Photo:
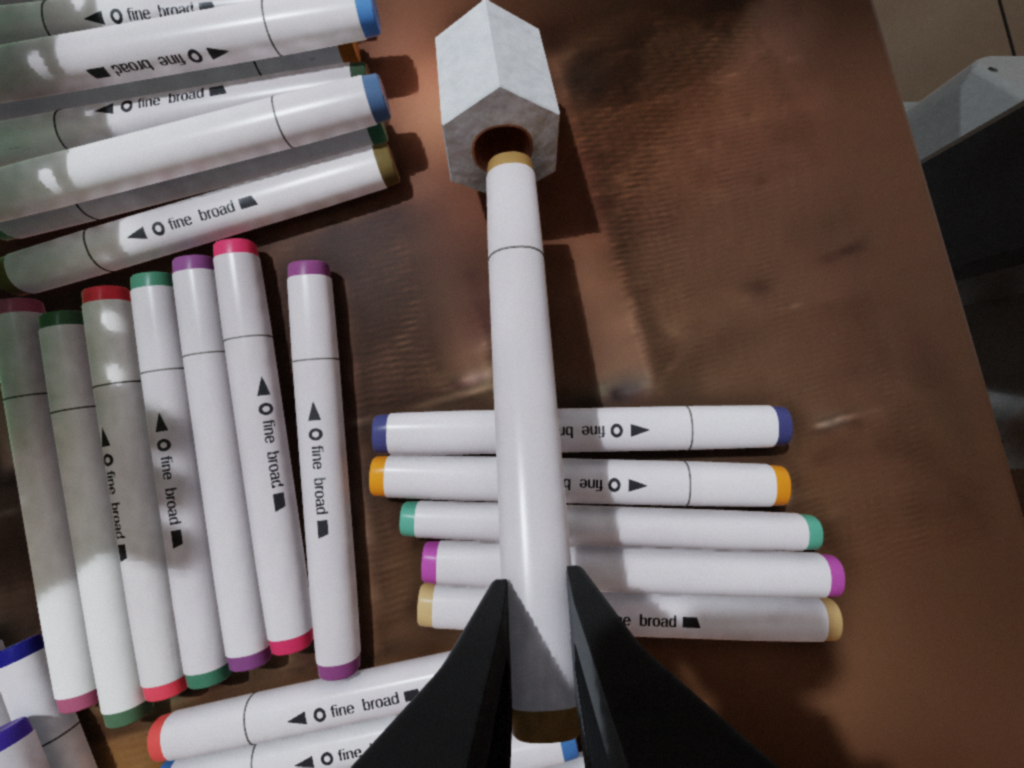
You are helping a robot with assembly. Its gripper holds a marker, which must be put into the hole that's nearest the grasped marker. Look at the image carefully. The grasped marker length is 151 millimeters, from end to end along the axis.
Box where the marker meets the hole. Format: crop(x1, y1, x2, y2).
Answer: crop(360, 80, 590, 310)
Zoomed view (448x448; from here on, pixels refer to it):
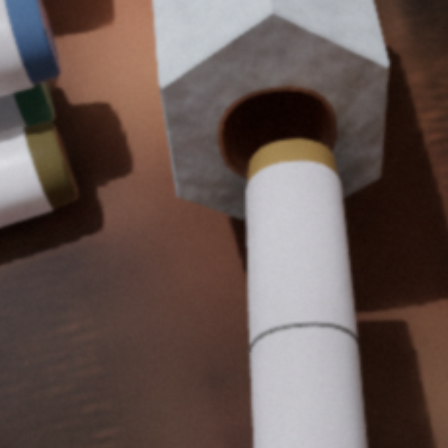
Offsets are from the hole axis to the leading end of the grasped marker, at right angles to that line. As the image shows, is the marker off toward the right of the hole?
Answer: Yes
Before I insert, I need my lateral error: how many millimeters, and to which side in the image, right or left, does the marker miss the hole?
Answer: 1.5 mm, right
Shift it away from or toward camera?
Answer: Toward
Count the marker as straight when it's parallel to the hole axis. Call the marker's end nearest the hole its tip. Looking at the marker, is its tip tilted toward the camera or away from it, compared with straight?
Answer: toward
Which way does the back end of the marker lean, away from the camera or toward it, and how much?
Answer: Away from the camera, 5 degrees.
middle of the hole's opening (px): (277,136)
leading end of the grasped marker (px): (292,167)
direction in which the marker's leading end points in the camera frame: [-0.05, -0.93, 0.37]
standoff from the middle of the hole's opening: 1.9 mm
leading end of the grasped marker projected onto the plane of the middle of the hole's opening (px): (290,159)
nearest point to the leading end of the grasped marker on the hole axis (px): (278,144)
